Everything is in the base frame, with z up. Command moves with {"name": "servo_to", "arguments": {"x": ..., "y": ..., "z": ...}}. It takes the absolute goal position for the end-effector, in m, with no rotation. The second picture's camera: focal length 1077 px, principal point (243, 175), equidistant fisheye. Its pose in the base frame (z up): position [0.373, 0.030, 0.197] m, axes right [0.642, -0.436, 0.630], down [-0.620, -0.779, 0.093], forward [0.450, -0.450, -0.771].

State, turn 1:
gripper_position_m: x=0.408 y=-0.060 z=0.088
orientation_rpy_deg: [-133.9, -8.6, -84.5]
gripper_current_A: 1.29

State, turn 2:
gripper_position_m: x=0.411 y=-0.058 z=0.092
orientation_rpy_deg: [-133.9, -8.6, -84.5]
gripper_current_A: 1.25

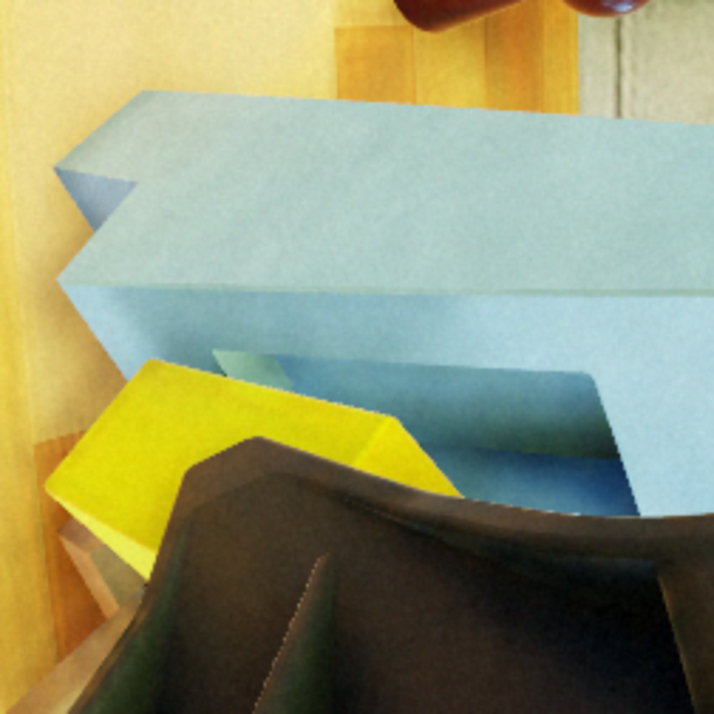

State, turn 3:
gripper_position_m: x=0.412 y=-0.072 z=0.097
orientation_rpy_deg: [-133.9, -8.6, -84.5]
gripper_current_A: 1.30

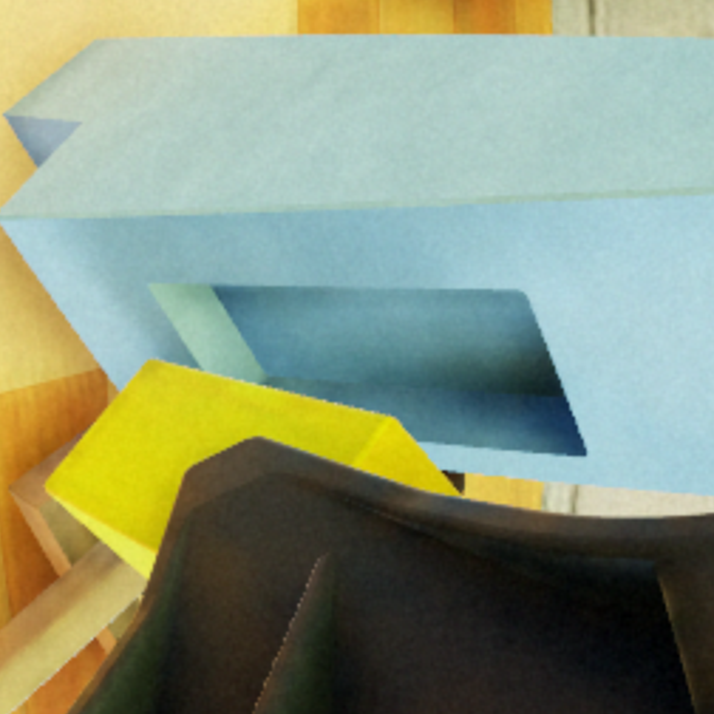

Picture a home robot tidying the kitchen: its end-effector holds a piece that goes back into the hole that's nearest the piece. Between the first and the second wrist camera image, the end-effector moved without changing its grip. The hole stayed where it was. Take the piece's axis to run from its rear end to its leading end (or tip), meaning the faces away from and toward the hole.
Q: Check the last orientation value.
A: [-133.9, -8.6, -84.5]
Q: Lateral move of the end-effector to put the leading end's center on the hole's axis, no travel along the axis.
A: {"name": "servo_to", "arguments": {"x": 0.414, "y": -0.063, "z": 0.105}}
